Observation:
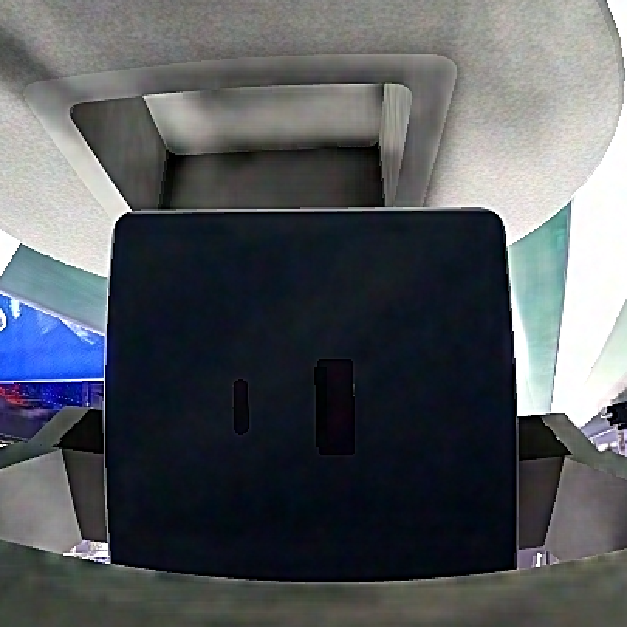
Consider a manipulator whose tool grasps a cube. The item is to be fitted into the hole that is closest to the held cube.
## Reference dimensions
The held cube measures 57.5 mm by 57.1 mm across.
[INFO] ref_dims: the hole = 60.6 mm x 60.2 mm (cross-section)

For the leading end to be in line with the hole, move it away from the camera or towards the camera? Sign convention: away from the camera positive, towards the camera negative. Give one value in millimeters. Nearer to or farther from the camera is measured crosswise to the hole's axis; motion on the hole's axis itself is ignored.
5
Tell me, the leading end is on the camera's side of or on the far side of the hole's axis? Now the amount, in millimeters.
camera's side, 5 mm
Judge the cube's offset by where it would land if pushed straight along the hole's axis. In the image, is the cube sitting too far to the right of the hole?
Yes
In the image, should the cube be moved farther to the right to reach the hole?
No
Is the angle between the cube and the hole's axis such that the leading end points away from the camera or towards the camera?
towards
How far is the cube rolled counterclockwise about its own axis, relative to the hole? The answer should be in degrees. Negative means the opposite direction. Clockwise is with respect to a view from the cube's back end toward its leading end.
-2
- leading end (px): [310, 246]
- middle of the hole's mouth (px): [253, 184]
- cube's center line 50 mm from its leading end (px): [314, 516]
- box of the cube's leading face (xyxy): [118, 199, 498, 273]
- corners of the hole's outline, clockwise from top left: [61, 103], [414, 81], [387, 240], [158, 248]
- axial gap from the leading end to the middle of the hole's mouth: 16 mm
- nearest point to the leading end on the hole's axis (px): [250, 256]
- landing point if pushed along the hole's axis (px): [309, 172]
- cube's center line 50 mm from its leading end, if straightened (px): [318, 525]
